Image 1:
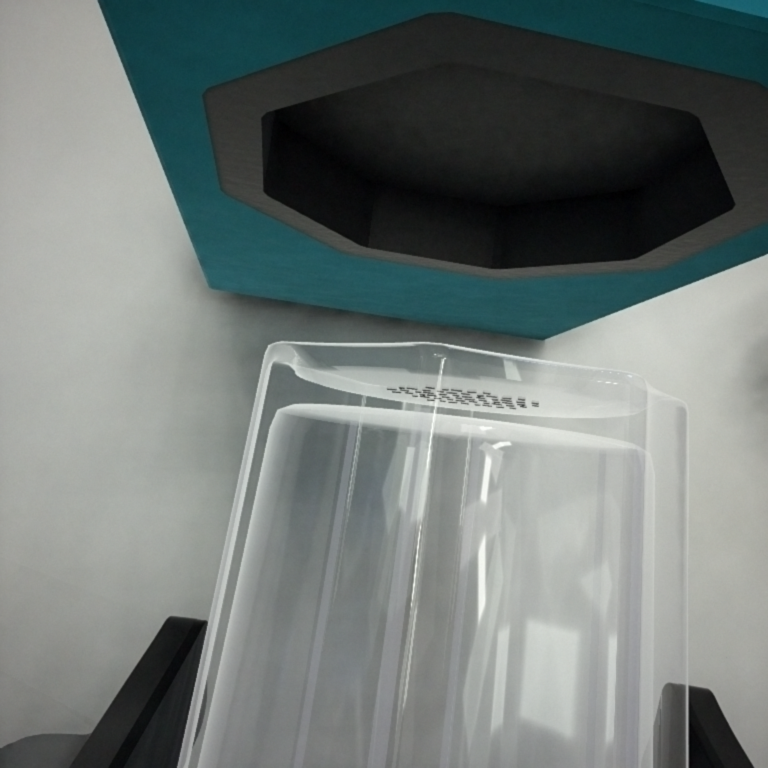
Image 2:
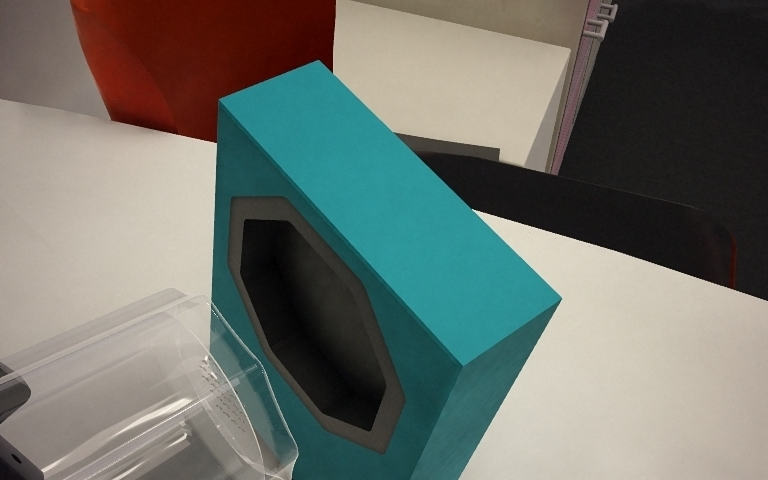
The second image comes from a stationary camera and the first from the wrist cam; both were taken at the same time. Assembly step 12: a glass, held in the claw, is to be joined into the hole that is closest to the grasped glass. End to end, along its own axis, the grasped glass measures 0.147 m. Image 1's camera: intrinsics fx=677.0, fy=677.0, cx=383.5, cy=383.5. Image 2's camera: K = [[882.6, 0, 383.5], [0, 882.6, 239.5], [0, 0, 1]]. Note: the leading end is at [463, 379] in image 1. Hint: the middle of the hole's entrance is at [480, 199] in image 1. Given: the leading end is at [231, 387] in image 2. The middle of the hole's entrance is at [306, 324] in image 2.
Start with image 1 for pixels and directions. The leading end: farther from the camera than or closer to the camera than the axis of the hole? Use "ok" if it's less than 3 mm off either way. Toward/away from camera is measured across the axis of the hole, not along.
farther

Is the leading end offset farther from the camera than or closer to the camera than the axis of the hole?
farther

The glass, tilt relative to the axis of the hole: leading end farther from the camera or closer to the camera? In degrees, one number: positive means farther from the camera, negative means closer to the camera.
-1

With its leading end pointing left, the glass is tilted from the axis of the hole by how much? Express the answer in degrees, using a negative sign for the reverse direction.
0

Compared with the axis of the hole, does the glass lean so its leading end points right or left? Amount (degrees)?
0 degrees
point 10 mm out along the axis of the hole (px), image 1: [474, 259]
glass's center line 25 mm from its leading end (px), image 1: [447, 530]
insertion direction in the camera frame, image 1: [0.12, -0.99, 0.11]
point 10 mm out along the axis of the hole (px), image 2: [279, 339]
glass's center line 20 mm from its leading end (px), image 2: [171, 423]
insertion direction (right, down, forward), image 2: [0.76, -0.42, 0.50]
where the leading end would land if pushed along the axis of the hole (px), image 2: [308, 341]
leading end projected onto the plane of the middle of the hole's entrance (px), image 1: [481, 216]

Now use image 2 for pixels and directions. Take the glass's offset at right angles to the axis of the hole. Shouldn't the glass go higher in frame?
Yes

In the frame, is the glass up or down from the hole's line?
It's down from the line in the frame.
